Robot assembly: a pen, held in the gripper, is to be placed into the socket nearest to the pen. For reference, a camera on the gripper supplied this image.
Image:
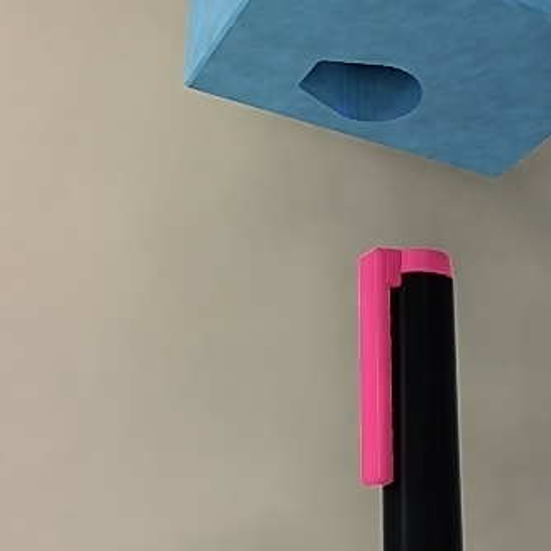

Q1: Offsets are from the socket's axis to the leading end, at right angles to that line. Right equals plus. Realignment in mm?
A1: -6 mm
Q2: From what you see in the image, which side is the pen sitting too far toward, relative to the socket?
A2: The right
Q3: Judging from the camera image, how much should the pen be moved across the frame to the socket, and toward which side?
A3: 6 mm toward the left
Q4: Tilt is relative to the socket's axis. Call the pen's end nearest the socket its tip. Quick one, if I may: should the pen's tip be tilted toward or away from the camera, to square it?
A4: Away
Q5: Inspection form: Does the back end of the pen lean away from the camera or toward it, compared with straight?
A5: The back end leans 10° away from the camera.
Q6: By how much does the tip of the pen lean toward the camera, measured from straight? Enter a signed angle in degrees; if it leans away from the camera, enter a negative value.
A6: 10°
